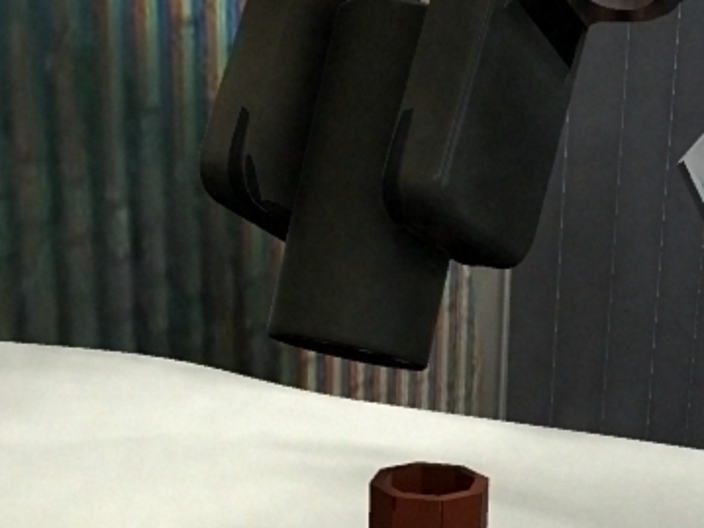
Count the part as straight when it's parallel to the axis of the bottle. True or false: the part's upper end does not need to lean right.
true

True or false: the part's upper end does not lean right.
false

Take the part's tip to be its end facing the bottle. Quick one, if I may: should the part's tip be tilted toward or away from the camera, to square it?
Away

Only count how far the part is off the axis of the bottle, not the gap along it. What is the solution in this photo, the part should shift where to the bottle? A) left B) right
B

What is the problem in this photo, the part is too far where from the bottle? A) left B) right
A

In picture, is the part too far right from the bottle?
No
